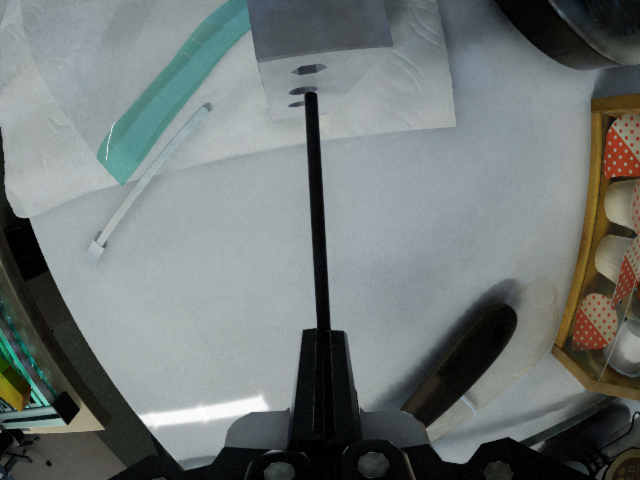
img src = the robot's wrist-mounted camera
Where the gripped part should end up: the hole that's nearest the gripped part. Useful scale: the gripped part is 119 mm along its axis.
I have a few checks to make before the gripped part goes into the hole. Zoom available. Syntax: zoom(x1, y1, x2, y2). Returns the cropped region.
zoom(220, 60, 360, 200)
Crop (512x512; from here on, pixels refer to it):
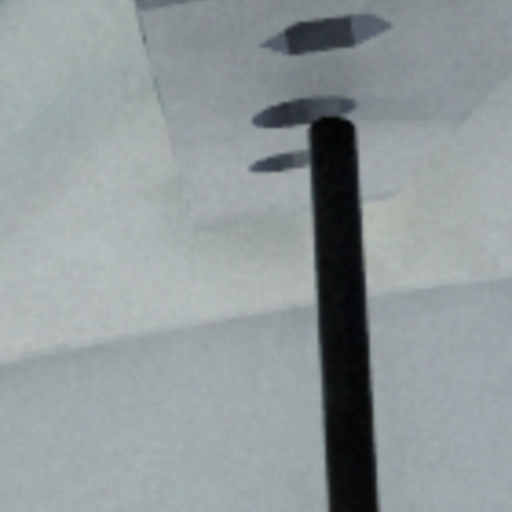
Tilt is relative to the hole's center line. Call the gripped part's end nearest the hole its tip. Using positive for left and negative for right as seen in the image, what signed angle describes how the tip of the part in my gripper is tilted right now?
-6.6°
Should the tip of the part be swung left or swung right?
It should be swung left.
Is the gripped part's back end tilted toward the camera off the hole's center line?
Yes
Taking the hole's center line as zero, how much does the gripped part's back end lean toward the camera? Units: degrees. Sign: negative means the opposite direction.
13.6
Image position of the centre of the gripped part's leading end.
(332, 130)
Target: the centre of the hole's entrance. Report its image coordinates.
(305, 112)
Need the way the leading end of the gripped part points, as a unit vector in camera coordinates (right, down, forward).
[-0.06, -1.00, -0.02]
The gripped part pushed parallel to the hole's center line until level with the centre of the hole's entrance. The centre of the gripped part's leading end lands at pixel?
(328, 108)
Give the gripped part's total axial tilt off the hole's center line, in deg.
15.1°
